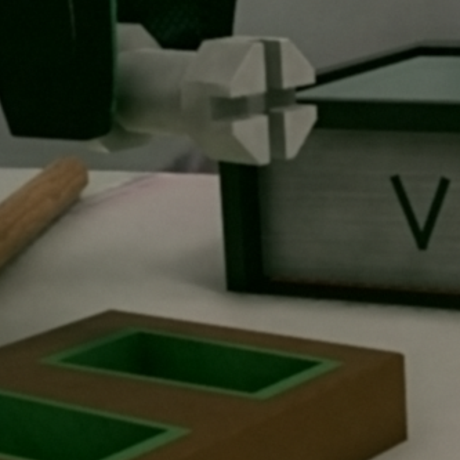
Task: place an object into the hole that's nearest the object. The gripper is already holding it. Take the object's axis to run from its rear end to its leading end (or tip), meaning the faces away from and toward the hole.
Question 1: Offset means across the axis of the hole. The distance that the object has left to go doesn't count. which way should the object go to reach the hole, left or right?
left
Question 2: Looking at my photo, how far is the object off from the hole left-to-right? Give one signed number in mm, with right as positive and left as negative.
+2.1 mm
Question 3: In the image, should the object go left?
Yes
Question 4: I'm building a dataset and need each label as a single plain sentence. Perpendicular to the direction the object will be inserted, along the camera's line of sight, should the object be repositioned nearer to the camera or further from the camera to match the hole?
It should be repositioned further from the camera.
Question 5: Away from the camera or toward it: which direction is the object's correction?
Away from the camera.
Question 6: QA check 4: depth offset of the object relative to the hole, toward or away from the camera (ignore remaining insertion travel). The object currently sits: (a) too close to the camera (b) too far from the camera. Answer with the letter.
a
